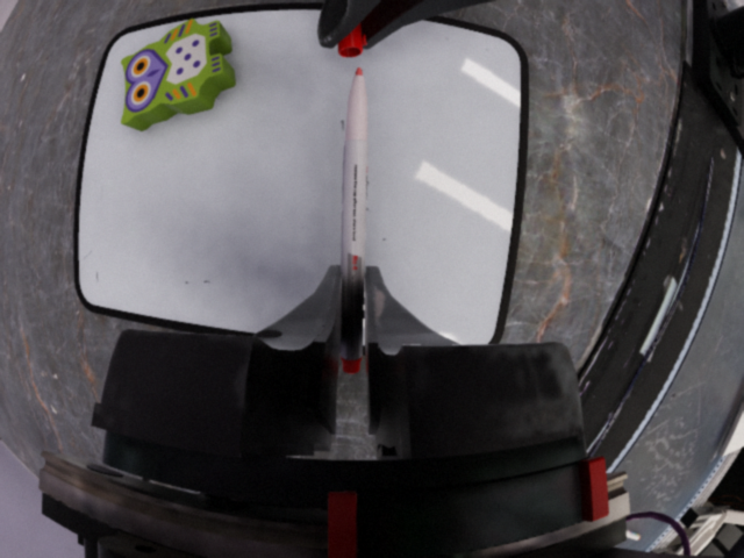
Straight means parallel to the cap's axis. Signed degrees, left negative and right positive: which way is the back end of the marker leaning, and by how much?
-6.2°

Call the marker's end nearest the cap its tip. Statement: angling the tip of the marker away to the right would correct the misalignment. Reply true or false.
false

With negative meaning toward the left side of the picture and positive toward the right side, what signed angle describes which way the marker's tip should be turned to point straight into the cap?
-6.2°

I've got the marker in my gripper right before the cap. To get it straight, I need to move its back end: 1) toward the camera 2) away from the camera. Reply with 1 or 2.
1

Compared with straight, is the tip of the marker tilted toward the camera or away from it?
The tip is tilted 4.0° toward the camera.

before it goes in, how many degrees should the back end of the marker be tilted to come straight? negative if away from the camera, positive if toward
+4.0°

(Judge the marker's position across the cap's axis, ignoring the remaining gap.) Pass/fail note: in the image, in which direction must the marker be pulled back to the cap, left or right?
Left

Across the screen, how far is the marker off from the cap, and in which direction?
3.2 mm to the right

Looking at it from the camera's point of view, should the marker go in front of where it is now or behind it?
behind

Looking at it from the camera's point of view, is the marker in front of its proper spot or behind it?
front
